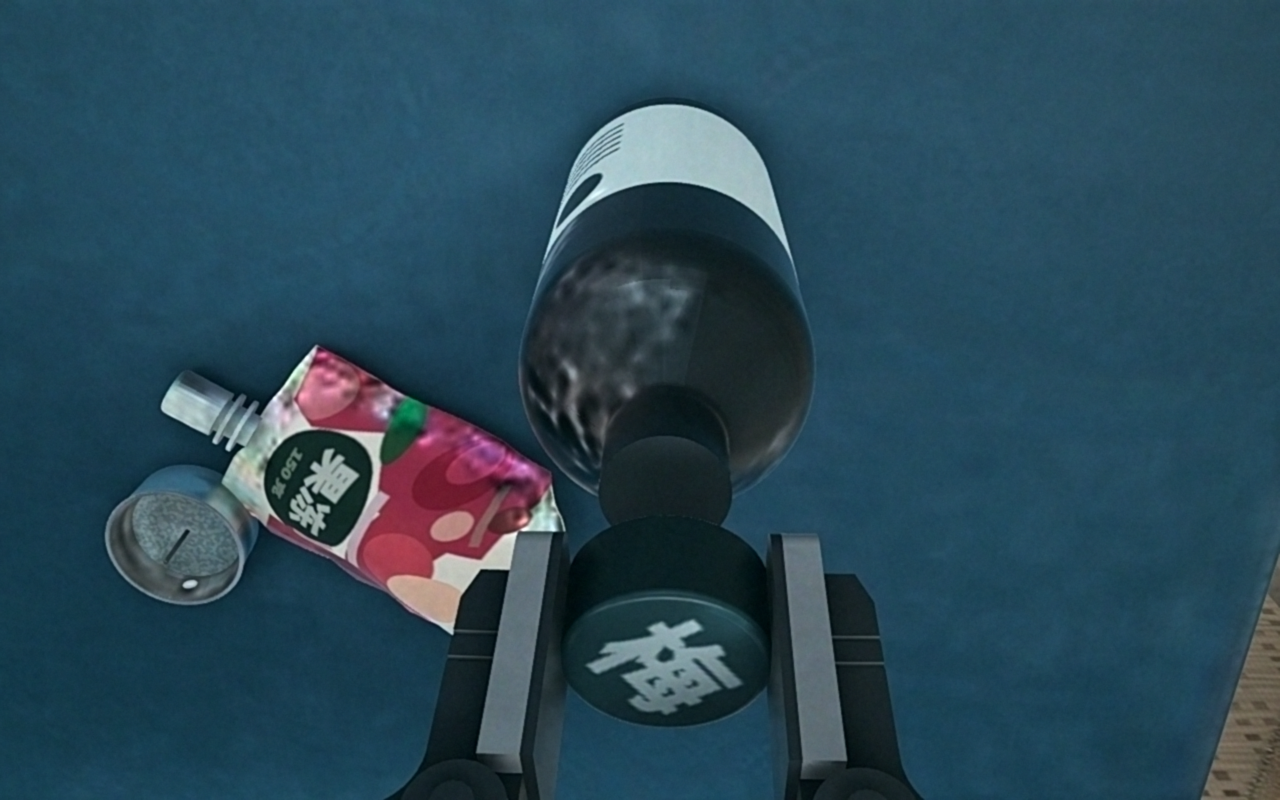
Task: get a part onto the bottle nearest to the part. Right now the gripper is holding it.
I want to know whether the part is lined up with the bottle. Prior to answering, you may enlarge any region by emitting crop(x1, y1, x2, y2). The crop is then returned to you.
crop(320, 190, 860, 730)
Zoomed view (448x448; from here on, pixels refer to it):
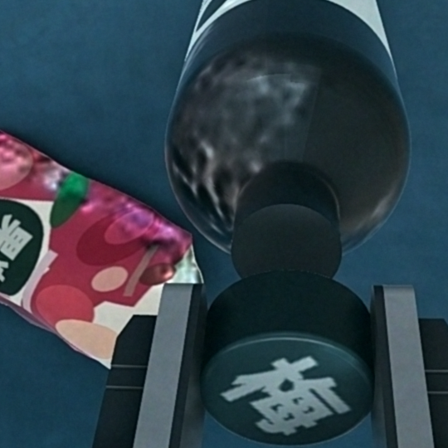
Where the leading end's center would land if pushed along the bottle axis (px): [289, 228]
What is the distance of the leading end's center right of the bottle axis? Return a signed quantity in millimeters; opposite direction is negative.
0.6
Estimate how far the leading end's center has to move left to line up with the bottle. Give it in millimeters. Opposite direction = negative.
0.6
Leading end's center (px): [288, 328]
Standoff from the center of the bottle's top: 35.0 mm
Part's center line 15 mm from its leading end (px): [287, 397]
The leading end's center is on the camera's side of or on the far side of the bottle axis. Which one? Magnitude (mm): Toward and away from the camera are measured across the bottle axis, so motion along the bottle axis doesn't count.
Camera's side, 6.0 mm
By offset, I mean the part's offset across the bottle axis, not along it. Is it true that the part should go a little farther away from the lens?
Yes
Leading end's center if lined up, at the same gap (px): [284, 355]
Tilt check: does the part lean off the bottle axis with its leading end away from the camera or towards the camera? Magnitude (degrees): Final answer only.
Towards, 12°
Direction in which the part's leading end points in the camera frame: [0.04, -0.63, 0.78]
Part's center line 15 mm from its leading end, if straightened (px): [287, 383]
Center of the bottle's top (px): [286, 252]
